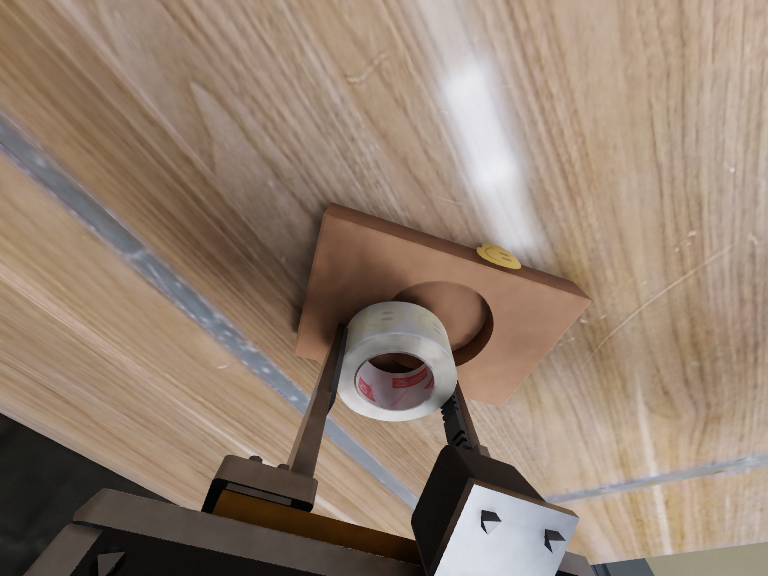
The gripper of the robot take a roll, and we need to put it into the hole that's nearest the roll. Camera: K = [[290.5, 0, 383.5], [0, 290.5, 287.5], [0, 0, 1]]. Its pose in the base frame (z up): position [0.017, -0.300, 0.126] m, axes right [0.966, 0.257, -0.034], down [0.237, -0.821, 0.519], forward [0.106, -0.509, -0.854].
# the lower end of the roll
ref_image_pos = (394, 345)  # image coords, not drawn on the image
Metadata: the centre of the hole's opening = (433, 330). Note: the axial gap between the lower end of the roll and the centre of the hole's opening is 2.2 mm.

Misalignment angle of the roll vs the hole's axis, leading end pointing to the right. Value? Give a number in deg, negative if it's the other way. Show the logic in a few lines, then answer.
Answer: Leading end at (394, 345)
30 mm back along its center line: (393, 382)
If it were straight, that would be at (394, 383)
The difference has a component of 0.0 px to the right
At about 1.85 px/mm, that's 0.0 / 1.85 = 0.0 mm
Its tail end leans asin(0.0 / 30) = 0° that way
Answer: 0
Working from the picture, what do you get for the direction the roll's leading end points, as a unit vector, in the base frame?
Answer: [0.01, -0.02, -1.00]
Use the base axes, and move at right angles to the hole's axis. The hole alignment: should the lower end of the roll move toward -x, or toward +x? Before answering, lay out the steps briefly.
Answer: Move to the right ≈ 25.2 mm, along [0.93, 0.37, 0.00]
Move further from the camera ≈ -7.9 mm, along [0.37, -0.93, 0.00]
x: 25.2 × 0.93 + -7.9 × 0.37 = 20.5 mm
Answer: +x
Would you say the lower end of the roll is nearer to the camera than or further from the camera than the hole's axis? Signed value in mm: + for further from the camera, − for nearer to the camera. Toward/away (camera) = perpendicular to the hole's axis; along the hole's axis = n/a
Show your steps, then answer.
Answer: Leading end at (394, 345), hole at (433, 330)
Gap along the axis ≈ 2.2 mm
Pushed straight in, it lands at (394, 342)
Its miss has a component of 9.8 px further from the camera
Scale that way ≈ 1.23 px/mm
Offset = 9.8 / 1.23 = 8.0 mm
Answer: 8.0
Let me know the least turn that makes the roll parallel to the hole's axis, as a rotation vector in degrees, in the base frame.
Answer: [1, 0, 0]
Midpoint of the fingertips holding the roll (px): (394, 354)
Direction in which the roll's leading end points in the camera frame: [0.04, -0.50, 0.86]
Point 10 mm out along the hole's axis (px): (435, 341)
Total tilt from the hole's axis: 1 deg
